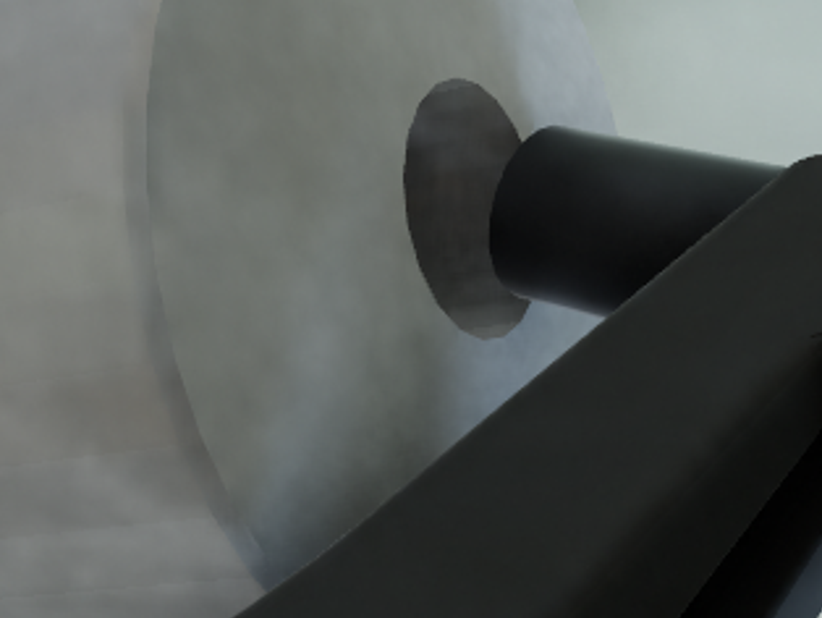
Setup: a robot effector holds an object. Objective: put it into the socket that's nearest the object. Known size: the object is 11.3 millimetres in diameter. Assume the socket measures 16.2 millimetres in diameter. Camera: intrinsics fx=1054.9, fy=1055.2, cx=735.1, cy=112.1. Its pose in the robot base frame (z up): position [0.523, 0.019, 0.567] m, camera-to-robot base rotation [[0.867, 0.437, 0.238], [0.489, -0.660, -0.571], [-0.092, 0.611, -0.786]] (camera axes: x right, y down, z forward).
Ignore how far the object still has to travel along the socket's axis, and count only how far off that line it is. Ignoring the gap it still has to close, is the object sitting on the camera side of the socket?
No

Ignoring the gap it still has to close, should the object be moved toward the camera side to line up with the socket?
Yes

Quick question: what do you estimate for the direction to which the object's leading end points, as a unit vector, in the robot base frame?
[-0.75, -0.58, -0.33]

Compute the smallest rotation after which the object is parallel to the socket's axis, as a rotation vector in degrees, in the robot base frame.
[-14, 13, 9]

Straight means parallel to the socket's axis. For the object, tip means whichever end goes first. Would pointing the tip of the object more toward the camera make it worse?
No

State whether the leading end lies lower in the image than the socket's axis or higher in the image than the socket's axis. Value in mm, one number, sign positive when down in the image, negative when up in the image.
+1.0

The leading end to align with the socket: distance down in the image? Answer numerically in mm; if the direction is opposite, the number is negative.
-1.0

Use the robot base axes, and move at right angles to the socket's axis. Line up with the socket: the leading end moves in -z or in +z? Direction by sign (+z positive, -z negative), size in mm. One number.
+2.4

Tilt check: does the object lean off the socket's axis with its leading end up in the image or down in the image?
Up

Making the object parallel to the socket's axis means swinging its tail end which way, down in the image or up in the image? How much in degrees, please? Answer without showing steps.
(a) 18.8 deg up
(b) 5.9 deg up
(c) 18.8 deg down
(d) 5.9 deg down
a
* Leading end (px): (544, 211)
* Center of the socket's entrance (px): (480, 206)
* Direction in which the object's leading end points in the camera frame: [-0.90, -0.15, 0.41]
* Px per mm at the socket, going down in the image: 16.1
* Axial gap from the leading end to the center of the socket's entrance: 2.3 mm
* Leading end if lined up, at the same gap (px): (513, 200)
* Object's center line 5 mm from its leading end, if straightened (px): (614, 198)
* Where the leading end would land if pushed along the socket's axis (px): (512, 216)
